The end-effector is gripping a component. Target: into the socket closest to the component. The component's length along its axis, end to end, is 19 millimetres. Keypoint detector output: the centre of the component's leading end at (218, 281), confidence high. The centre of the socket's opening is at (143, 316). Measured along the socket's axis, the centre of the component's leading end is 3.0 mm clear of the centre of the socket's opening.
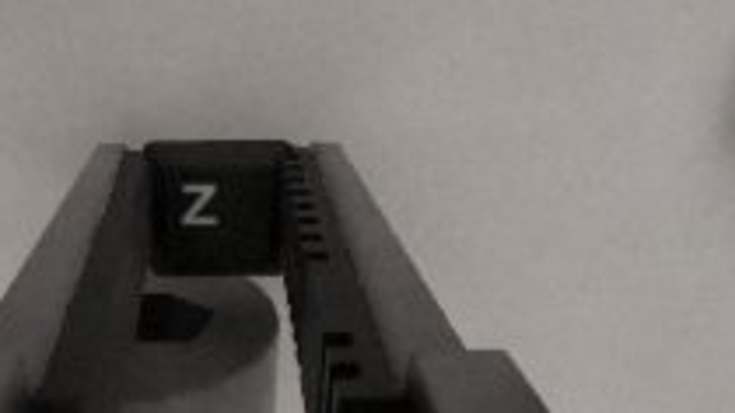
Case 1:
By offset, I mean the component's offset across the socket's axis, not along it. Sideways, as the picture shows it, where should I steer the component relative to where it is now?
Further left

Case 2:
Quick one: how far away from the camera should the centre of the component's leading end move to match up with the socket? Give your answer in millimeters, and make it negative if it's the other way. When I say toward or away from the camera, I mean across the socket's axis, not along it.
-3.5

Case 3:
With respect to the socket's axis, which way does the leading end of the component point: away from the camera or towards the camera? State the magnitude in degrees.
0°

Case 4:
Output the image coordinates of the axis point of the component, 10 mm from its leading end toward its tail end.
(218, 210)

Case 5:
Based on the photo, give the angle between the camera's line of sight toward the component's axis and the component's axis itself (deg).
62

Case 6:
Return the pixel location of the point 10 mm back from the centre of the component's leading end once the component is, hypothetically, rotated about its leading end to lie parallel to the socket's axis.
(218, 210)

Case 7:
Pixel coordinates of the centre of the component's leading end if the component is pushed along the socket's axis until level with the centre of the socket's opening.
(218, 300)

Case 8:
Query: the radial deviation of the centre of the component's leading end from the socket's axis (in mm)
10.7
